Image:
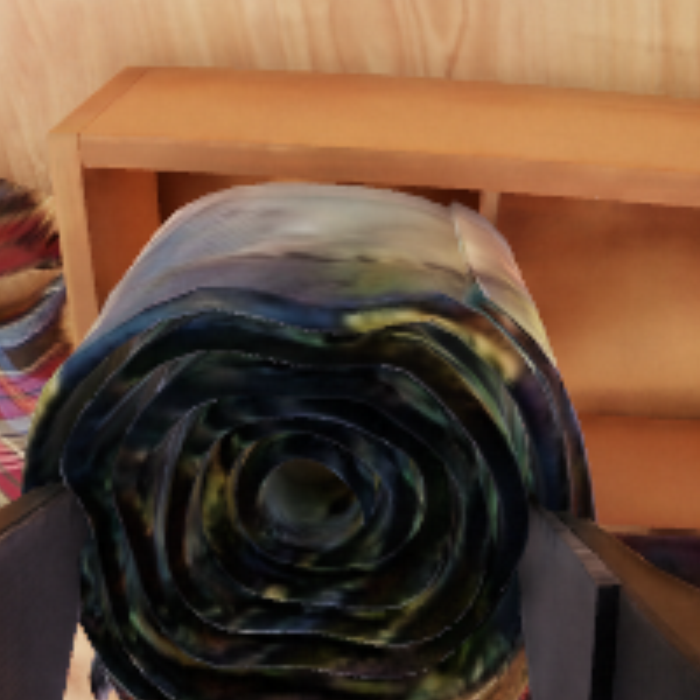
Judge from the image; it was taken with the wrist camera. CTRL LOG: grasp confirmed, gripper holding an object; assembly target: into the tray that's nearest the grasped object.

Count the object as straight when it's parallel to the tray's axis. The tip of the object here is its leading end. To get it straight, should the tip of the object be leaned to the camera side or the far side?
Lean it 10° to the camera side.
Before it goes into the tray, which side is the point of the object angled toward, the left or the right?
It's angled toward the left.
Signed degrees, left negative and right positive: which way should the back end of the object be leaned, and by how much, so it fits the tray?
-3°
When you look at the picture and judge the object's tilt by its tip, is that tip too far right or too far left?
The tip is too far left.
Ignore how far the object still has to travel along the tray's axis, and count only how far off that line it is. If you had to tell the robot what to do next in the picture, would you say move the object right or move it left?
I'd say move it left.
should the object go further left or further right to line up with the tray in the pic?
further left
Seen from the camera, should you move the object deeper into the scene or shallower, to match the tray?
Deeper
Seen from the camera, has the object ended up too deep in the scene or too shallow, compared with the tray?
Too shallow
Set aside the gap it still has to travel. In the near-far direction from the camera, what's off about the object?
It's too near the camera.
